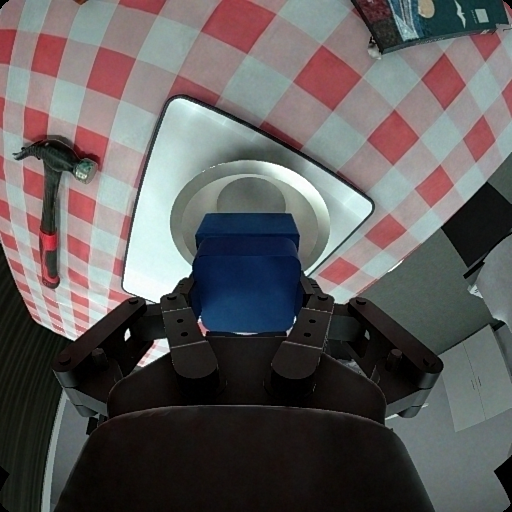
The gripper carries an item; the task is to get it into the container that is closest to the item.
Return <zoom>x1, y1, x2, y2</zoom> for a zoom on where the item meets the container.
<zoom>110, 70, 380, 340</zoom>
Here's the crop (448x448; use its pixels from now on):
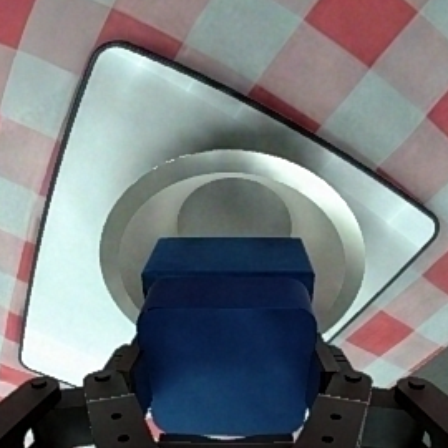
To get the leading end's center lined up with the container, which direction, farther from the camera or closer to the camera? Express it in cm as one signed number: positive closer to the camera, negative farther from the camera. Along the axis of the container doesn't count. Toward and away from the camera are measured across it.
-0.1
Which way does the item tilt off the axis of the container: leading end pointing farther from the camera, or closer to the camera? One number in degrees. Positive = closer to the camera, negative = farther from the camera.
-14
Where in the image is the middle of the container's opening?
(231, 276)
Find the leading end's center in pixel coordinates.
(230, 299)
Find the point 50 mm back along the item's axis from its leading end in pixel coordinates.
(227, 365)
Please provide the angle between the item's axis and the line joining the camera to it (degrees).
29°
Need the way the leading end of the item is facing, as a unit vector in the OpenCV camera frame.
[-0.01, -0.51, 0.86]
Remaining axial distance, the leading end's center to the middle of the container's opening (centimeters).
1.7 cm
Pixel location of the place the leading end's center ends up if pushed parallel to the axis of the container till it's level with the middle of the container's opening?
(231, 275)
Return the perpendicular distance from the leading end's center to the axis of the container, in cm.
0.1 cm
